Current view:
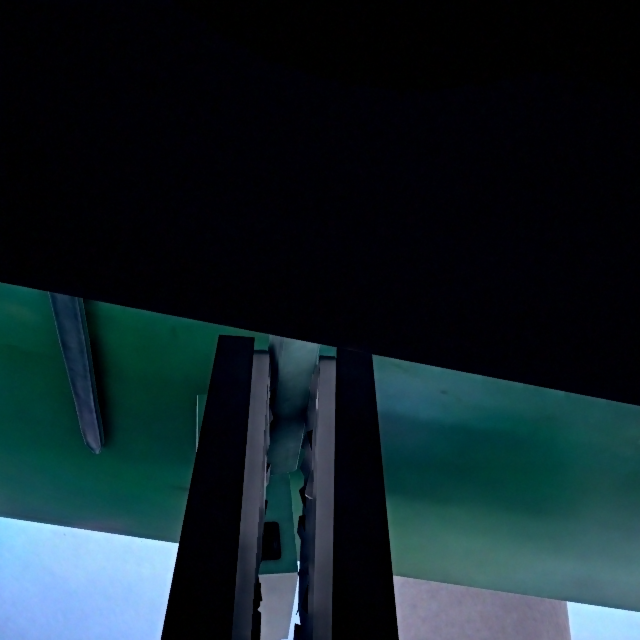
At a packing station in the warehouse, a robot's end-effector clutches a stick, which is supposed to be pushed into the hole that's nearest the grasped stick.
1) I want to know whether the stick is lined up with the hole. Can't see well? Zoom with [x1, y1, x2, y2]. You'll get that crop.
[110, 270, 480, 640]
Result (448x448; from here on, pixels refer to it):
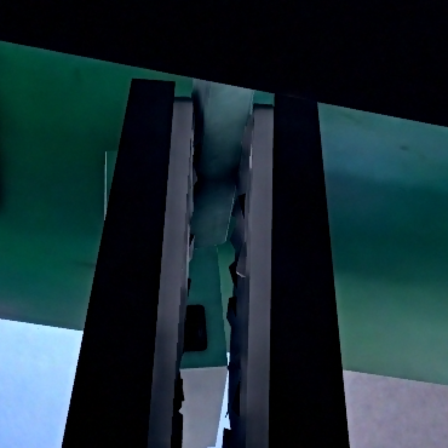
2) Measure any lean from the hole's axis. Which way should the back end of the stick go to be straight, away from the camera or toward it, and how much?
Away from the camera, 4.1 degrees.
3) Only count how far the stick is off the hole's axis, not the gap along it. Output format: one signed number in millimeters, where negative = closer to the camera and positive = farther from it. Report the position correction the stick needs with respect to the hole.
0.6
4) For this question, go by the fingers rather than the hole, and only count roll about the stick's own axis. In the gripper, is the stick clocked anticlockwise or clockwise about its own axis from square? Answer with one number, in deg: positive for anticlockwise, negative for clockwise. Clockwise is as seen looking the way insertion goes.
15.4
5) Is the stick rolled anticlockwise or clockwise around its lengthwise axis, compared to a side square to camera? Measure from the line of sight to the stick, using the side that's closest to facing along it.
Anticlockwise
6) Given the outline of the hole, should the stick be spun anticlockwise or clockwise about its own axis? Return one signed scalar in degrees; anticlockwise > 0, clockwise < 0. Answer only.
-9.4
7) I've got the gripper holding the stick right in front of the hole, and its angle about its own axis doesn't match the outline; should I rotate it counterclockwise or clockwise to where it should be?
Rotate it 9.4° clockwise.
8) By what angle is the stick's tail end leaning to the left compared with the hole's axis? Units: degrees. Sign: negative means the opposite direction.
-1.3
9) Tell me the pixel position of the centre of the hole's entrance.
(182, 328)
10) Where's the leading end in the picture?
(202, 229)
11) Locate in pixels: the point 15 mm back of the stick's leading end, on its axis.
(211, 163)
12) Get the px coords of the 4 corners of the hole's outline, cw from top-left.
(162, 310), (200, 308), (202, 346), (163, 348)
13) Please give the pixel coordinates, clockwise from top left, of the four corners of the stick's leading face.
(178, 214), (216, 207), (226, 244), (187, 251)
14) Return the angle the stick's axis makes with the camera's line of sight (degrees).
29.5 degrees
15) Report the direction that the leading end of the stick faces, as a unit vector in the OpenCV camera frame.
[-0.12, 0.64, 0.76]
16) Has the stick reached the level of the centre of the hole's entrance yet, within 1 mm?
No
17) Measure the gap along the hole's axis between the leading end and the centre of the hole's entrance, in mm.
27.7 mm
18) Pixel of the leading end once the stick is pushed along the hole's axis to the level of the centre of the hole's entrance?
(192, 332)
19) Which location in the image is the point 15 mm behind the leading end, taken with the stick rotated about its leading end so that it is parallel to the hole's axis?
(209, 156)
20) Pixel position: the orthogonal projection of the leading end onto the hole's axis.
(190, 224)
